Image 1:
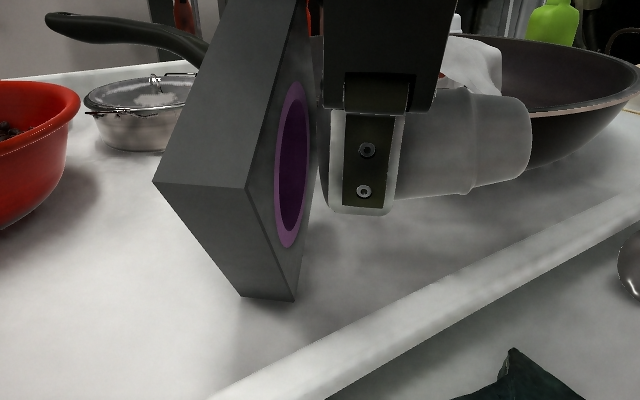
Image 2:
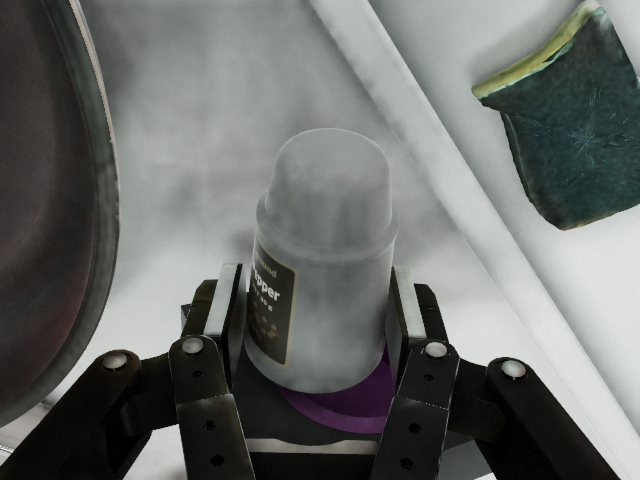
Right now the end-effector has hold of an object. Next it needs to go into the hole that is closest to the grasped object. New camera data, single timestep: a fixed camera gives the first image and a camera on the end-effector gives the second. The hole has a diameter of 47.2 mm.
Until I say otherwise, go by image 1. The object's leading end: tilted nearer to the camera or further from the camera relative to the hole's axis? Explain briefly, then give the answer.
Leading end at (328, 150)
50 mm back along its center line: (462, 141)
If it were straight, that would be at (460, 158)
The difference has a component of 1.4 px nearer to the camera
At about 0.57 px/mm, that's 1.4 / 0.57 = 2.5 mm
Its back end leans asin(2.5 / 50) = 3° that way, so its leading end points further from the camera
Answer: Further
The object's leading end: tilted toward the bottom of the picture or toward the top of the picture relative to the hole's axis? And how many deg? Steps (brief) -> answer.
Leading end at (328, 150)
50 mm back along its center line: (462, 141)
If it were straight, that would be at (460, 158)
The difference has a component of 16.7 px toward the top of the picture
At about 2.73 px/mm, that's 16.7 / 2.73 = 6.1 mm
Its back end leans asin(6.1 / 50) = 7° that way, so its leading end points toward the bottom of the picture
Answer: Down, 7°
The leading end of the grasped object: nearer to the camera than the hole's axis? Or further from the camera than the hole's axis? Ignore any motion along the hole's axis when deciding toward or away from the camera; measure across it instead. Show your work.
Image 1: leading end at (328, 150), hole at (295, 166)
Image 2: leading end at (314, 334), hole at (356, 361)
Let g be the gap along the axis, d the offset away from image 1's camera, and s the offset downward in image 1
s ≈ -6.7 mm
In image 1 it looks 12.5 mm out along the axis: 0.98 g + 0.2 d = 12.5
In image 2 it looks -15.0 mm across the axis (right is positive): -0.95 d + 0.32 s = -15.0
Solving: g = 10.0 mm, d = 13.5 mm
Answer: Further
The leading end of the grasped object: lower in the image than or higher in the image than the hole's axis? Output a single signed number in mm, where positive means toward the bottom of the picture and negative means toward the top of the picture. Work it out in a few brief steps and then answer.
Leading end at (328, 150), hole at (295, 166)
Gap along the axis ≈ 10.0 mm
Pushed straight in, it lands at (303, 148)
Its miss has a component of 17.8 px toward the top of the picture
Scale that way ≈ 2.66 px/mm
Offset = 17.8 / 2.66 = 6.7 mm
Answer: -6.7
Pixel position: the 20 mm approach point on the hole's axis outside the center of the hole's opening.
(350, 169)
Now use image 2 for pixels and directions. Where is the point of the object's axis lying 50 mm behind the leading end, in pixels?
(327, 214)
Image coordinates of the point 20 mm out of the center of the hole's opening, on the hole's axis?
(364, 315)
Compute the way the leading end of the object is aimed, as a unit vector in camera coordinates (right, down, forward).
[-0.08, 0.76, 0.65]
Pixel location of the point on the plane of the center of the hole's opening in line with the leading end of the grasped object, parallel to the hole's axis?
(311, 356)
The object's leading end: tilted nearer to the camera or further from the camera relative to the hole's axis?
Further
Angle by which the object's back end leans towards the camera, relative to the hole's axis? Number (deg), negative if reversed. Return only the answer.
8
